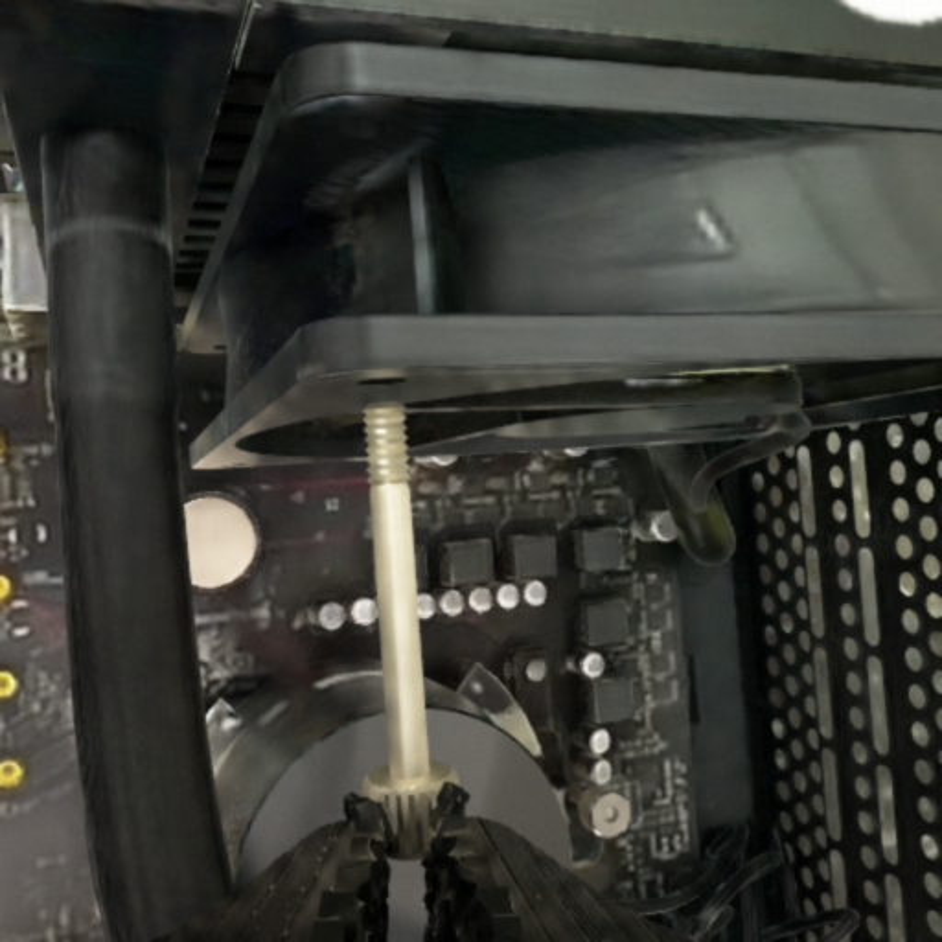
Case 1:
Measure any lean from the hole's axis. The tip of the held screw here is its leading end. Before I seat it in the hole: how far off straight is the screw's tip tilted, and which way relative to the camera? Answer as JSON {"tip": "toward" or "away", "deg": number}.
{"tip": "toward", "deg": 3}
